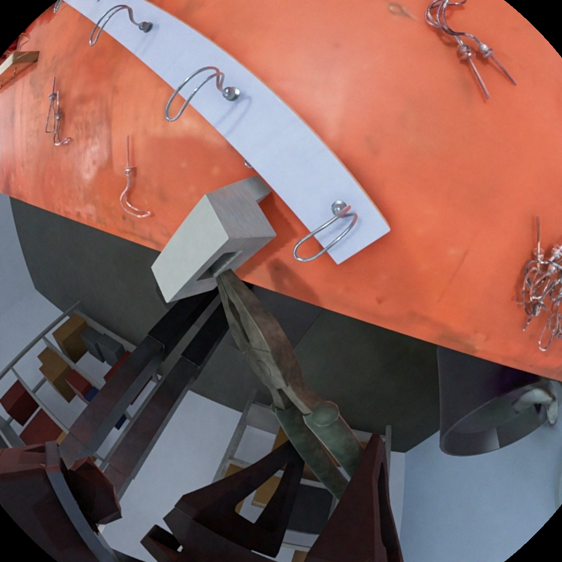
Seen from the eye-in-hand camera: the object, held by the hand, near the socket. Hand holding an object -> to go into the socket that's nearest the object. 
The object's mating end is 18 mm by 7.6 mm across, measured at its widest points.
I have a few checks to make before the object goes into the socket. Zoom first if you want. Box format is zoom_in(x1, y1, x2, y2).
zoom_in(110, 190, 310, 390)
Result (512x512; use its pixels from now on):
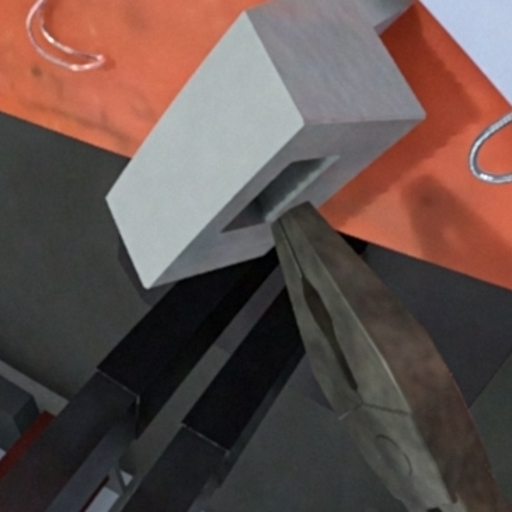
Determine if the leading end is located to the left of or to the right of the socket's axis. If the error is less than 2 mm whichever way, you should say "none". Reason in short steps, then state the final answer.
Leading end at (288, 212), socket at (277, 195)
Gap along the axis ≈ 3.4 mm
Pushed straight in, it lands at (279, 194)
Its miss has a component of 1.9 px to the right
Scale that way ≈ 5.96 px/mm
Offset = 1.9 / 5.96 = 0.3 mm
Answer: none
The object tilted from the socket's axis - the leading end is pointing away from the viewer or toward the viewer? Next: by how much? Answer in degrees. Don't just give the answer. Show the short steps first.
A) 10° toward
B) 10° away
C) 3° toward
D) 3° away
If it were straight, the object would be seen about 75° from end-on
It's seen about 85° from end-on
Its tail end leans 85 - 75 = 10° away from the viewer, so its leading end points toward the viewer
Answer: A
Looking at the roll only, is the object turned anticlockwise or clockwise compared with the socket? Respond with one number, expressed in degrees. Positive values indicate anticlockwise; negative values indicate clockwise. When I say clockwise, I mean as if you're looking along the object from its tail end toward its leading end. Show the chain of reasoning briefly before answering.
Across its leading end, its midline runs from (277, 217) to (299, 206)
Matched to the socket, that would run from (279, 215) to (297, 208)
So it's rolled about 18° anticlockwise
Answer: 18
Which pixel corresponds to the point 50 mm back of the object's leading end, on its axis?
(430, 466)
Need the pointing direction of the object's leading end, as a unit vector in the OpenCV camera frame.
[-0.47, -0.88, -0.05]
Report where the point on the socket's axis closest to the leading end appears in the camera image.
(286, 212)
